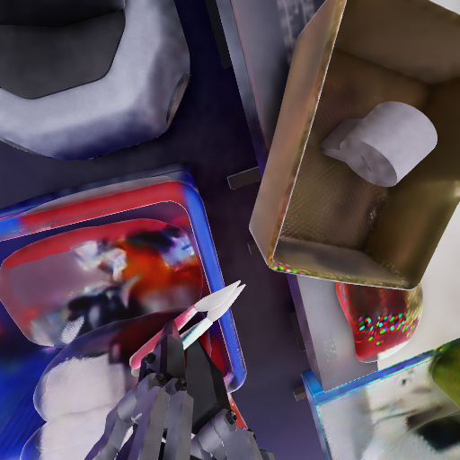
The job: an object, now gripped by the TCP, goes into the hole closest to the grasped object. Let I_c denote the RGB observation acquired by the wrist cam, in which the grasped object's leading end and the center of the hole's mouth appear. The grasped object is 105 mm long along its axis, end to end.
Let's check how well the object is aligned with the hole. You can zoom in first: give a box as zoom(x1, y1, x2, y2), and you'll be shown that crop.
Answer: zoom(180, 130, 410, 360)
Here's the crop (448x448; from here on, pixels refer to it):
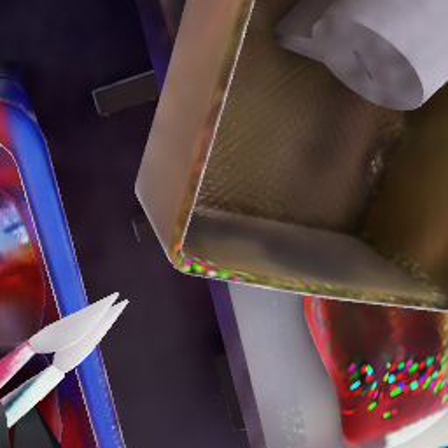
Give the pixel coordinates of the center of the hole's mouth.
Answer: x=363, y=65
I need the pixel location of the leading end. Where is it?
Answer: x=123, y=296
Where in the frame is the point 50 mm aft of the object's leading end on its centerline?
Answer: x=18, y=383
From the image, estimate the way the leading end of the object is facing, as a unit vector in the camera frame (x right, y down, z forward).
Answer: [0.74, -0.66, -0.13]
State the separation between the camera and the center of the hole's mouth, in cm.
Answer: 17.0 cm
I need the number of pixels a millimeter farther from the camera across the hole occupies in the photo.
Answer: 1.5
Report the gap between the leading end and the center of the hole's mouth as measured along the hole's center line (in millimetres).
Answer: 107 mm
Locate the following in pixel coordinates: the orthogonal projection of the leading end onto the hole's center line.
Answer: x=121, y=299
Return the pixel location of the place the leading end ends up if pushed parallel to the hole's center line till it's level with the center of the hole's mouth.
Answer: x=357, y=69
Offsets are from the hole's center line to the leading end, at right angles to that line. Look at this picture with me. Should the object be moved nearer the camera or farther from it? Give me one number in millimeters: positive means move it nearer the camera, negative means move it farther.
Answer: +5 mm
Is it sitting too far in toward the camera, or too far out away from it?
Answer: Too far out away from it
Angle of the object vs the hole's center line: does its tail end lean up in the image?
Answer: Yes
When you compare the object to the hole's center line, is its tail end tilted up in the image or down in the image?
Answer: Up
